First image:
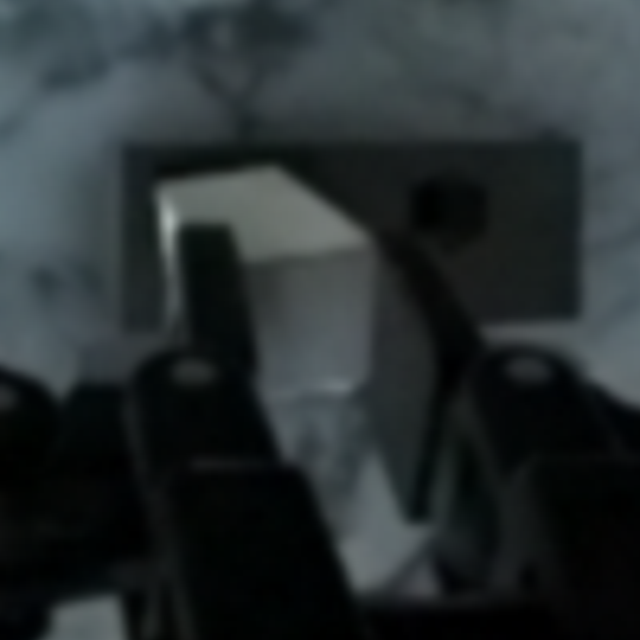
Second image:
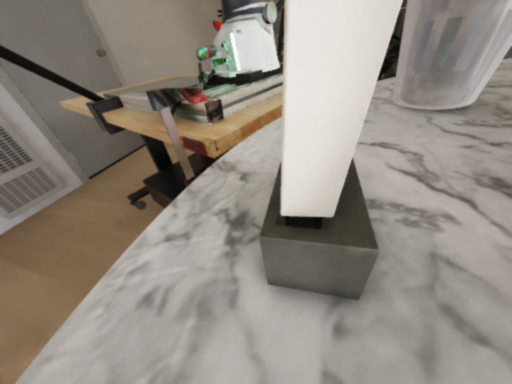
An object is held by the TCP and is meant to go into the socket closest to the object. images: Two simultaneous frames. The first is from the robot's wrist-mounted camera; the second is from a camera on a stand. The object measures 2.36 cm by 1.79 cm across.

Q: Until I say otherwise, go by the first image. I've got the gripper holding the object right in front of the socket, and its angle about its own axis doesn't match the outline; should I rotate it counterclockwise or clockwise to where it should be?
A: Rotate it 7° clockwise.
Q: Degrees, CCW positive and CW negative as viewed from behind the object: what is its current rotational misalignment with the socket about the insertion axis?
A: 7°
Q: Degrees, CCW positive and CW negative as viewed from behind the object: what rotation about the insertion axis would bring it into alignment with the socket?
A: -7°
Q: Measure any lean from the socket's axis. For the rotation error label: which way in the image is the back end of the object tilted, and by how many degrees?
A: Left, 6°
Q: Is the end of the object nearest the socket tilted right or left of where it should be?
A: right
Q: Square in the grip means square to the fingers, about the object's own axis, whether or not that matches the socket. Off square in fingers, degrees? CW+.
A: -9°
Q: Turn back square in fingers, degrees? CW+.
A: +9°
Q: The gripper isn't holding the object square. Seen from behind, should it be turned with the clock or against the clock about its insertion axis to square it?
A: It should be turned with the clock.
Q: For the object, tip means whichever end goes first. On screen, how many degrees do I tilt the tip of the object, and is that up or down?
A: 5°, down
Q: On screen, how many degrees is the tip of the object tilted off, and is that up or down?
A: 5°, up
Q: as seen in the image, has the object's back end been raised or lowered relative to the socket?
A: it's been lowered.
